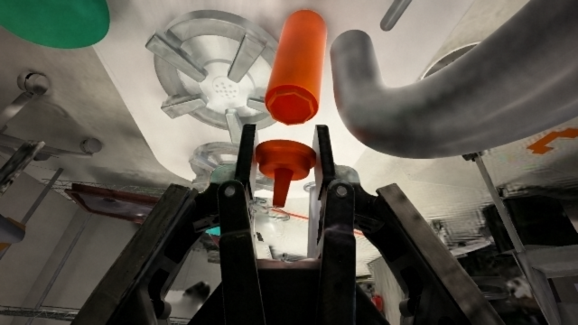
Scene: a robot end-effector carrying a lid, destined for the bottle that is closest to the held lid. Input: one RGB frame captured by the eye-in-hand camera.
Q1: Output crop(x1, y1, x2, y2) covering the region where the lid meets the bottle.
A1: crop(170, 60, 380, 270)
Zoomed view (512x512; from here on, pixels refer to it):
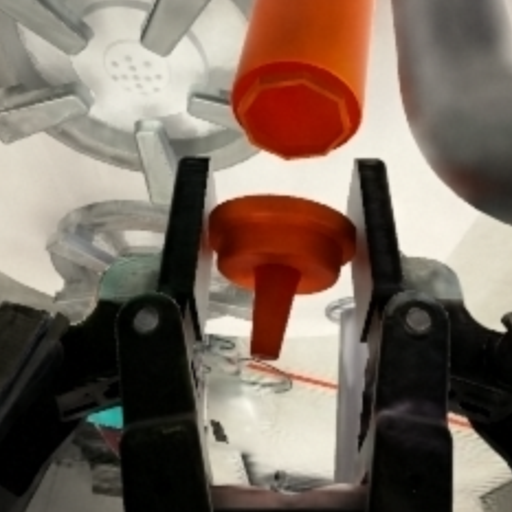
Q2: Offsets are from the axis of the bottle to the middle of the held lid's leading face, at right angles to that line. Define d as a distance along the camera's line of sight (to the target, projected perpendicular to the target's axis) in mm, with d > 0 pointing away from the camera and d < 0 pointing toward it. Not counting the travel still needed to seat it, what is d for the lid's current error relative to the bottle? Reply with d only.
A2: 3
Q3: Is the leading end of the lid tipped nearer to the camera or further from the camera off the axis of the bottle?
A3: nearer
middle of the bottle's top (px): (293, 123)
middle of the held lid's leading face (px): (282, 228)
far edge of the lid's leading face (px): (279, 257)
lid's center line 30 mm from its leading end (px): (272, 354)
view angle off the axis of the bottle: 45°
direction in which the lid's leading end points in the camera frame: [0.07, -0.91, 0.40]
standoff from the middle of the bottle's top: 31 mm
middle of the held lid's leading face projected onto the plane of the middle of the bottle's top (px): (292, 130)
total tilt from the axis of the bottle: 9°
